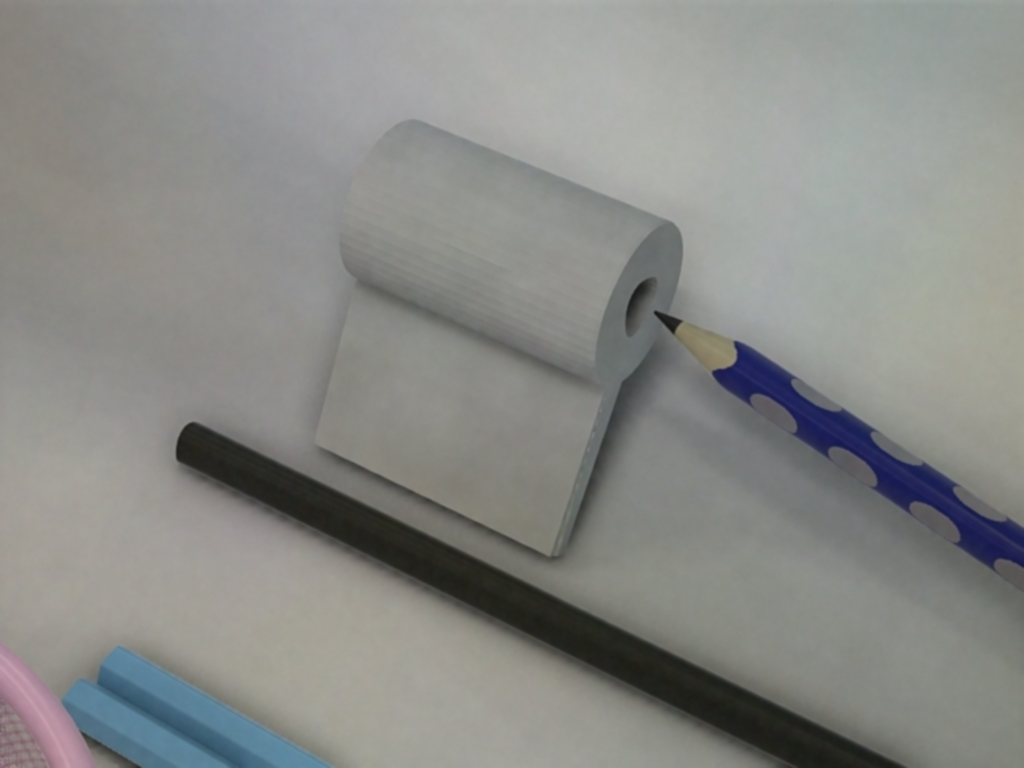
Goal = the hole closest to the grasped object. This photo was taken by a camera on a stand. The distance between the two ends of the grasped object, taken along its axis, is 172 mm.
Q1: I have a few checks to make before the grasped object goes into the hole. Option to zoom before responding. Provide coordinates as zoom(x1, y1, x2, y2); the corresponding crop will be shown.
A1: zoom(550, 220, 790, 460)
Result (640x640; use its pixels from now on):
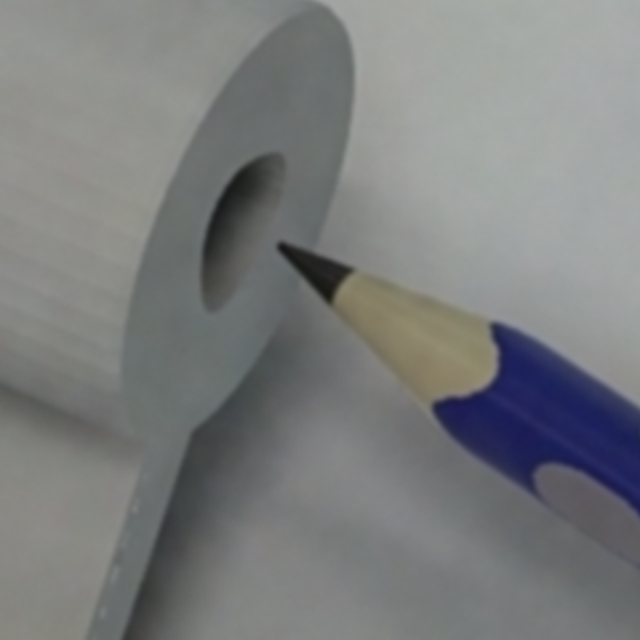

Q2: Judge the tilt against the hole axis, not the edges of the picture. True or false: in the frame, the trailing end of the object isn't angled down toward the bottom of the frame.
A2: False

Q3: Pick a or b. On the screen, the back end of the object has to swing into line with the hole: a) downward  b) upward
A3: b

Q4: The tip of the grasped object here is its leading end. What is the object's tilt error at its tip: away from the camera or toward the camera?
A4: The tip is off by 2.9° away from the camera.

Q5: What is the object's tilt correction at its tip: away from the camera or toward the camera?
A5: The tip needs 2.9° toward the camera.
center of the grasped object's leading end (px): [279, 245]
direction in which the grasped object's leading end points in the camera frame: [-0.74, -0.53, 0.41]
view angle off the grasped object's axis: 68.0 deg
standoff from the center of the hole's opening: 3 mm
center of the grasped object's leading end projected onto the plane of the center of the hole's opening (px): [237, 227]
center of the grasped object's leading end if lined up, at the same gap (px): [282, 245]
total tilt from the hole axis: 10.6 deg
